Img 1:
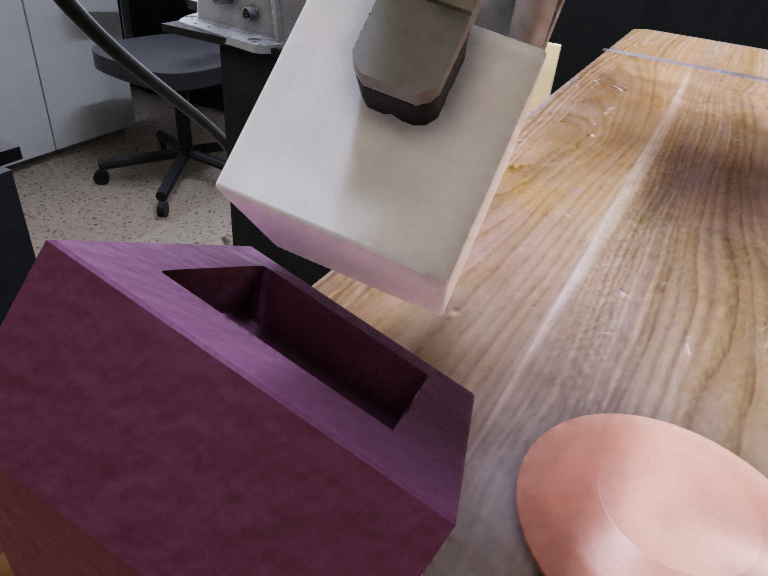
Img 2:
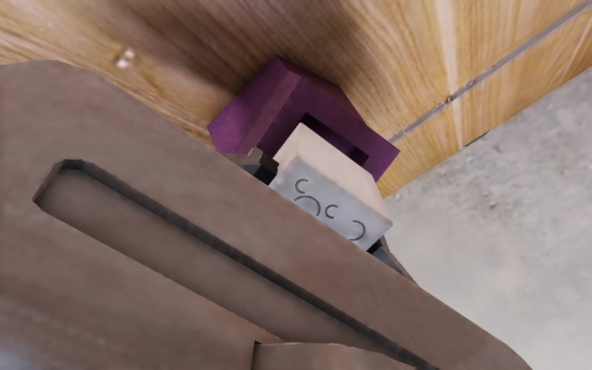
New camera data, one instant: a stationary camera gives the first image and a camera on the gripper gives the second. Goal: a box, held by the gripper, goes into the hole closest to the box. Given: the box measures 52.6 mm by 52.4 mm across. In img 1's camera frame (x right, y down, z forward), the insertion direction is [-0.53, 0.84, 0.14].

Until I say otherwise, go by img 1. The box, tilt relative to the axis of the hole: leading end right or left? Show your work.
Leading end at (344, 261)
30 mm back along its center line: (394, 152)
If it were straight, that would be at (410, 154)
The difference has a component of 14.9 px left
At about 4.14 px/mm, that's 14.9 / 4.14 = 3.6 mm
Its back end leans asin(3.6 / 30) = 7° that way, so its leading end points right
Final answer: right
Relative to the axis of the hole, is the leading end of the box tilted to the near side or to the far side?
near side
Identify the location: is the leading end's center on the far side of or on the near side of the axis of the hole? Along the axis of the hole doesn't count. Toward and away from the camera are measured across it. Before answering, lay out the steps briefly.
Img 1: leading end at (344, 261), hole at (316, 331)
Img 2: leading end at (309, 182), hole at (314, 170)
Let g be the gap along the axis, d the offset away from img 1's camera, and s the offset to the right in img 1
s ≈ -3.0 mm
In img 1 it looks 17.9 mm out along the axis: 0.97 g + 0.26 d = 17.9
In img 2 it looks 3.5 mm out along the axis: 0.49 g - 0.76 d - 0.42 s = 3.5
Solving: g = 16.4 mm, d = 7.6 mm
Final answer: far side
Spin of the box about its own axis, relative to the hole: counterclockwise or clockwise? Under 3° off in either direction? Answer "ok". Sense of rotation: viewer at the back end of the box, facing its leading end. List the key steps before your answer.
Across its leading end, its midline runs from (249, 221) to (443, 303)
Matched to the hole, that would run from (248, 220) to (443, 304)
So it's rolled about 1° clockwise
Final answer: ok
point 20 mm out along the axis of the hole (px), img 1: (360, 259)
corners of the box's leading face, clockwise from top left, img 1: (212, 185), (446, 284), (441, 317), (275, 245)
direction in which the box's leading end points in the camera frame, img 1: [-0.41, 0.91, -0.13]
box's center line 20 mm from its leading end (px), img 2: (309, 198)
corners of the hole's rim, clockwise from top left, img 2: (305, 111), (369, 156), (321, 220), (254, 186)
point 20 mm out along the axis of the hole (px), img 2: (324, 183)
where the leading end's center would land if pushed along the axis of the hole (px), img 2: (301, 171)
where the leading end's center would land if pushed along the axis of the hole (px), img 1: (309, 317)
